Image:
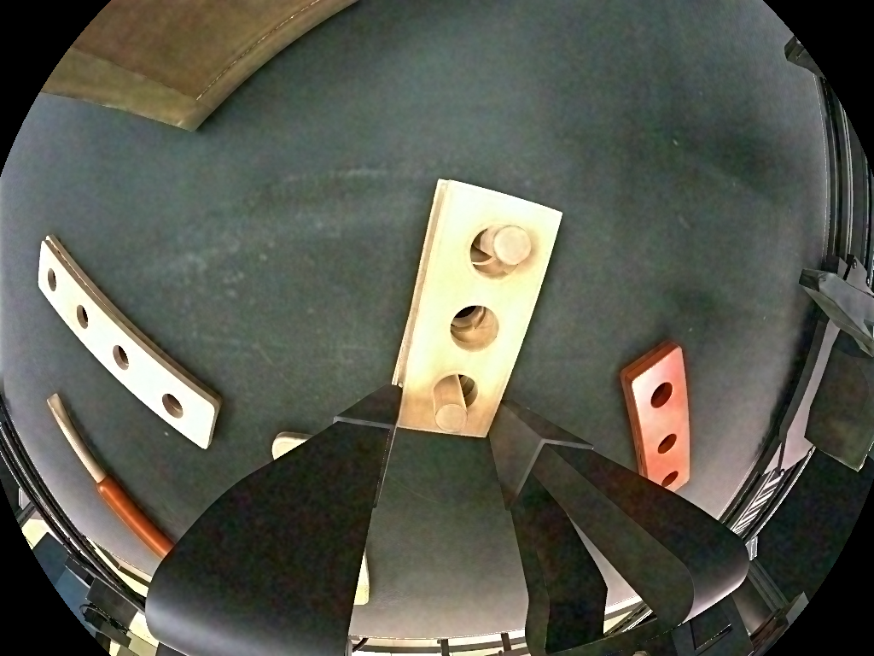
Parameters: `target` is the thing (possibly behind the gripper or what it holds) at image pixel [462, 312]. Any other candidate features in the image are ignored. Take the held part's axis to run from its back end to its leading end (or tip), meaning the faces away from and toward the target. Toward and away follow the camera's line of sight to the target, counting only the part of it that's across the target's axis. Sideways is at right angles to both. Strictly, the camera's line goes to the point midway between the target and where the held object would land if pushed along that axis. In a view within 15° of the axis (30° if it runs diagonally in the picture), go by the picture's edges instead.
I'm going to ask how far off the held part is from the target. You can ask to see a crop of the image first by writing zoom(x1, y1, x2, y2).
zoom(250, 110, 690, 550)
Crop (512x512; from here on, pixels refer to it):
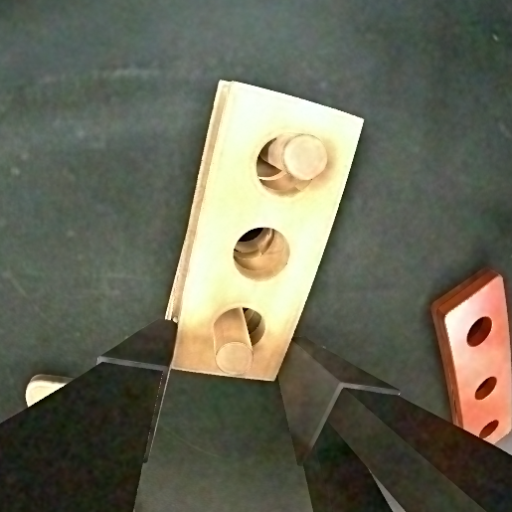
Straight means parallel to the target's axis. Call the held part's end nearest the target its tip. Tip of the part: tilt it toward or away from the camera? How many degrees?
Away, 3.9°
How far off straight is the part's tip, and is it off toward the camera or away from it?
3.9°, toward the camera
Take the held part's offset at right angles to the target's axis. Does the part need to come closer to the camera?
Yes.
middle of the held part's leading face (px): [255, 248]
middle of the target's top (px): [247, 235]
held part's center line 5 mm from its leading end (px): [259, 257]
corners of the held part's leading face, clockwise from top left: [229, 82], [354, 117], [271, 369], [170, 356]
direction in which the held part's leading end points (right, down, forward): [-0.07, -0.39, 0.92]
